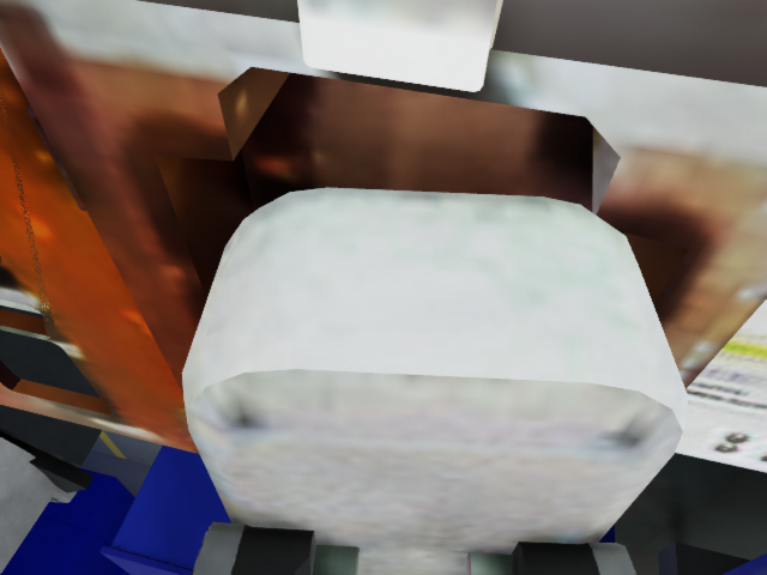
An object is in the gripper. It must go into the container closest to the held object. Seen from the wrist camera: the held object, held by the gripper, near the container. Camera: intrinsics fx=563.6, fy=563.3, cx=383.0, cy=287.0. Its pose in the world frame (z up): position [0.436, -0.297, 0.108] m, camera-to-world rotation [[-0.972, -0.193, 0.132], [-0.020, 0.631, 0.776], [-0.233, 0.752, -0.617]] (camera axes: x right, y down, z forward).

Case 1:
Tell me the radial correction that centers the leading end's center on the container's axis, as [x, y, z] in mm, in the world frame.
[6.5, 0.8, 0.0]

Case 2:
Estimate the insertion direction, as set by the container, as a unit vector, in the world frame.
[0.00, 0.00, -1.00]

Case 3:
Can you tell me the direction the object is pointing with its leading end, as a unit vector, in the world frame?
[0.19, 0.07, -0.98]

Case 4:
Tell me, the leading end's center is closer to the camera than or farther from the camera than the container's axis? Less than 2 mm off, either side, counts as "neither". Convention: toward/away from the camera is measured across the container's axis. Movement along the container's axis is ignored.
neither

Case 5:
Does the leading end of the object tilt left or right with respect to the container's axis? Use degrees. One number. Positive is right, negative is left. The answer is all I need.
-11

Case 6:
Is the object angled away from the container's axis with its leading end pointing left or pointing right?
left

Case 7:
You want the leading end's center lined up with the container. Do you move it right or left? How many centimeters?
0.64 cm left

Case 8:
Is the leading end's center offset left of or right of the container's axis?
right

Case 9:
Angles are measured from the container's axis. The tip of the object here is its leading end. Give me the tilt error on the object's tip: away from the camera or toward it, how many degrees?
Away from the camera, 5°

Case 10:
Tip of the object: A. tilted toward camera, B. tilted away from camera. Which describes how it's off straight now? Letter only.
B

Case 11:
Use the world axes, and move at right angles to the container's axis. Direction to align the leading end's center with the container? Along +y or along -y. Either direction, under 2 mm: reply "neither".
neither
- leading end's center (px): (415, 360)
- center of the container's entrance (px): (400, 282)
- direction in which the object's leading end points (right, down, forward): [0.04, -0.73, 0.68]
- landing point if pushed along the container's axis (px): (433, 286)
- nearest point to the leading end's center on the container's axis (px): (380, 354)
